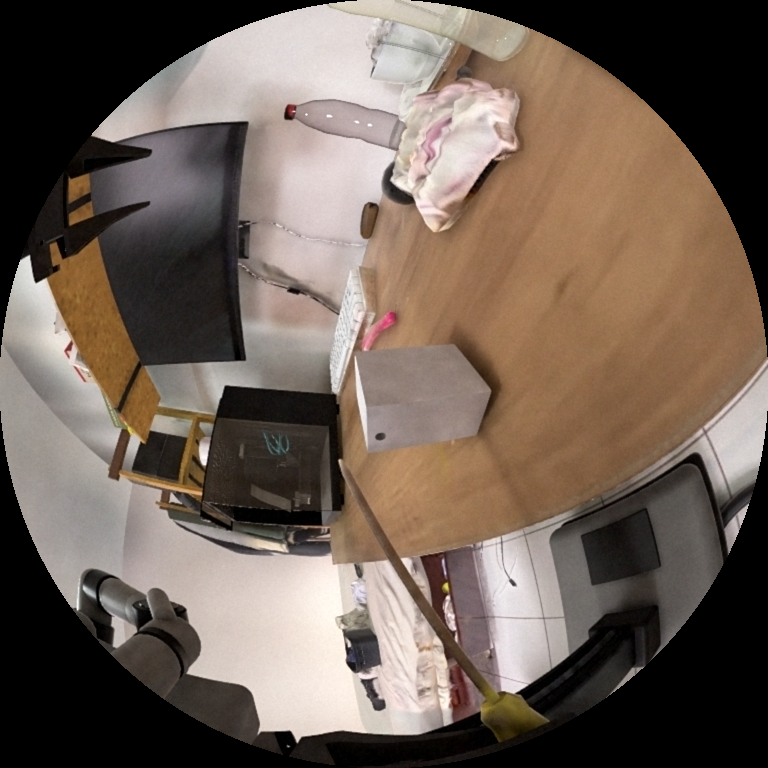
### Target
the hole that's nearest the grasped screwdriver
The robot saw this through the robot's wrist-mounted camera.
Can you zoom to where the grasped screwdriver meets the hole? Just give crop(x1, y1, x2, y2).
crop(240, 360, 400, 520)
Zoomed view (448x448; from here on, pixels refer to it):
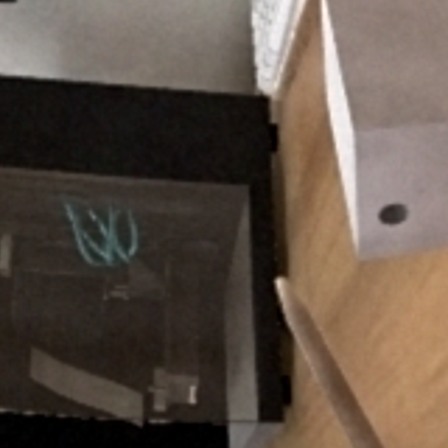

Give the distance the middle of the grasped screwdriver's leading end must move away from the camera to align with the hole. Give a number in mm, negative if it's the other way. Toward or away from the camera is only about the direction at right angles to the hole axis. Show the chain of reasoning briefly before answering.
Leading end at (280,280), hole at (393,214)
Gap along the axis ≈ 2.2 mm
Pushed straight in, it lands at (279,270)
Its miss has a component of 36.9 px away from the camera
Scale that way ≈ 3.72 px/mm
Offset = 36.9 / 3.72 = 9.9 mm
=> -9.9

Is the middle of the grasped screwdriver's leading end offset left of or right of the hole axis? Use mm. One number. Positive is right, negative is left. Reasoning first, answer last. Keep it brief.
Leading end at (280,280), hole at (393,214)
Gap along the axis ≈ 2.2 mm
Pushed straight in, it lands at (279,270)
Its miss has a component of 121.9 px left
Scale that way ≈ 5.89 px/mm
Offset = 121.9 / 5.89 = 20.7 mm
=> -20.7

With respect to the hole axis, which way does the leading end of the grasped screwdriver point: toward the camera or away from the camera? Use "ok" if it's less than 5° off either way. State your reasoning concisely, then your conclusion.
If it were straight, the grasped screwdriver would be seen about 53° from end-on
It's seen about 55° from end-on
Its rear end leans 55 - 53 = 2° away from the camera, so its leading end points toward the camera
=> ok

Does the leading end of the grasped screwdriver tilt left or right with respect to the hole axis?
left

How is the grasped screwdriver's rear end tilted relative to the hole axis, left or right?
right

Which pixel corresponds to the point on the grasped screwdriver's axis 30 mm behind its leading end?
(356,423)

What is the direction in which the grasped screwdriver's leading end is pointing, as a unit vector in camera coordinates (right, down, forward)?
[-0.47, -0.55, 0.69]

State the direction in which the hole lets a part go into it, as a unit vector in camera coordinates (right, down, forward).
[-0.19, -0.59, 0.78]
